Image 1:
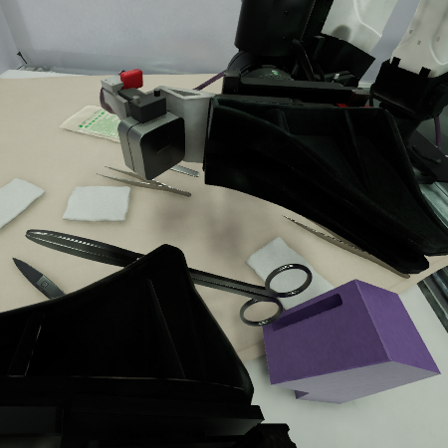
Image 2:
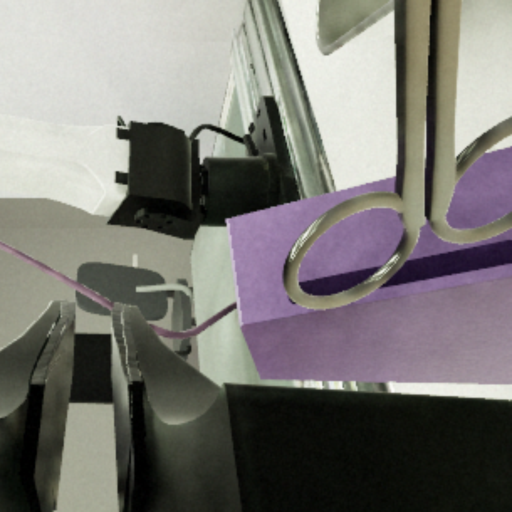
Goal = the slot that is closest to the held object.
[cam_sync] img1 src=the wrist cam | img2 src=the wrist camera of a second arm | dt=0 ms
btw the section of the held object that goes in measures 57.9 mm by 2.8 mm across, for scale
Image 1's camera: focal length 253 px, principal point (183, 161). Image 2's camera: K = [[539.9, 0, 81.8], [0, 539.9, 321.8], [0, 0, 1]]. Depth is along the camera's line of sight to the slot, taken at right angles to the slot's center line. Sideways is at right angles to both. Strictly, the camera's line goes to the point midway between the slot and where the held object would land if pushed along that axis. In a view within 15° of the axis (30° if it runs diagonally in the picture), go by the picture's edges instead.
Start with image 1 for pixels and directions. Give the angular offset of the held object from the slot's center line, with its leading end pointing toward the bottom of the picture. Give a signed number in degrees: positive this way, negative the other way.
-2

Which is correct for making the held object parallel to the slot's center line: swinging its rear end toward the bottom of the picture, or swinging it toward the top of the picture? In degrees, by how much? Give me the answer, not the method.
up, 2 degrees

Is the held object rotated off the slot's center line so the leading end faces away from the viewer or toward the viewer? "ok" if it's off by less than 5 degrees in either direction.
ok

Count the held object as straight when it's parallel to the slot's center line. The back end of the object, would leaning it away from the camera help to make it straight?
Yes

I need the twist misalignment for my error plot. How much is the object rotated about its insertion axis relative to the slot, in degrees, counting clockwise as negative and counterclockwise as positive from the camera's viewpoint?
18°

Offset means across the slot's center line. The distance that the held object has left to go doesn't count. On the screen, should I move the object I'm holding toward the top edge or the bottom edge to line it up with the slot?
bottom

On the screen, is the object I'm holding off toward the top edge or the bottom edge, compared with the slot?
top
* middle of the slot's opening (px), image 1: (302, 314)
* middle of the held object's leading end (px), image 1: (292, 301)
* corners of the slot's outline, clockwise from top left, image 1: (271, 321), (339, 292), (343, 304), (272, 331)
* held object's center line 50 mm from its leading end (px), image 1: (228, 285)
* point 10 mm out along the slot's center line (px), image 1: (290, 310)
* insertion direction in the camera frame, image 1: [0.90, 0.37, 0.23]
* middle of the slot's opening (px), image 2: (426, 267)
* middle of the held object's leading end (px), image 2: (423, 265)
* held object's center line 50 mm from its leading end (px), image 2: (426, 64)
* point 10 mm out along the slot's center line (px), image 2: (429, 241)
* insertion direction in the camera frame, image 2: [0.42, 0.49, 0.76]
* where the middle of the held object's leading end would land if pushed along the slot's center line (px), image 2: (421, 287)
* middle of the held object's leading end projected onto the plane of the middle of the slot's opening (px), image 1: (302, 304)

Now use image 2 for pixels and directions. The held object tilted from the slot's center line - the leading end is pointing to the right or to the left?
right

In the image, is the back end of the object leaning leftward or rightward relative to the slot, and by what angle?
Leftward, 3°
